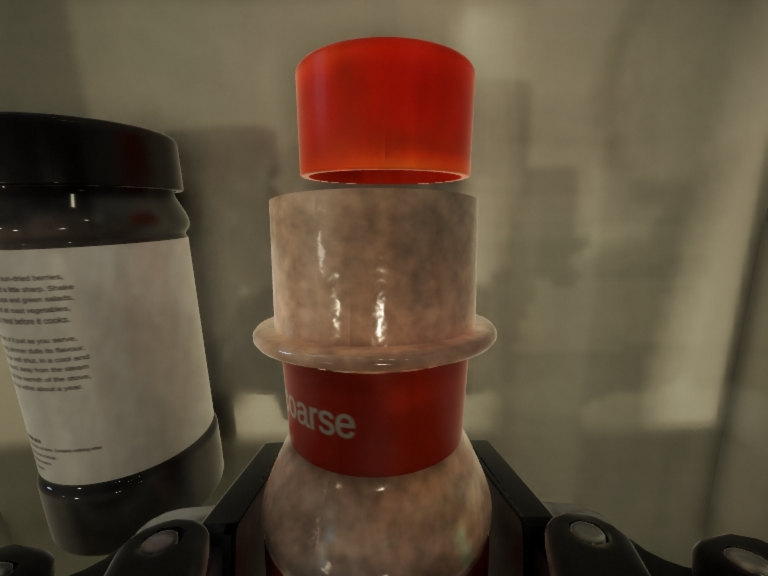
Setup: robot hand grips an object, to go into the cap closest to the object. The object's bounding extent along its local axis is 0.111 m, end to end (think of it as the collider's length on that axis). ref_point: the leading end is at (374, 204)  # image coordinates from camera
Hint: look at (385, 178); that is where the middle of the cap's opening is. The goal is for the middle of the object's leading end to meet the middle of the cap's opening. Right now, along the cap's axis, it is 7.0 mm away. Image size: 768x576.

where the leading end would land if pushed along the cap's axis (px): (374, 165)
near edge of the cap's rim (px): (386, 169)

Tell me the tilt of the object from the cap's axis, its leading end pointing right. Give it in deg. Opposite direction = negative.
-1
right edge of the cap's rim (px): (460, 178)
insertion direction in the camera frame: [0.00, -0.98, -0.21]

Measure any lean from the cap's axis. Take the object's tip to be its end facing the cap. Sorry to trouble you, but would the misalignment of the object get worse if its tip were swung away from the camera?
Yes

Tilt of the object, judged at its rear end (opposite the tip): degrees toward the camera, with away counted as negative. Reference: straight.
6°

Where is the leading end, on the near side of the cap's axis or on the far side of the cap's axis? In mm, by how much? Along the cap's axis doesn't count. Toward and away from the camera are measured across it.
Can't tell exactly from this view: probably between 29.0 mm to the near side and 17.0 mm to the near side. A closer look or another angle would help.
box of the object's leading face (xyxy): [269, 187, 478, 213]
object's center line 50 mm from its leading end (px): (376, 454)

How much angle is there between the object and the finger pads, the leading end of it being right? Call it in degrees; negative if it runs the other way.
-1
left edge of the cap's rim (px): (309, 178)
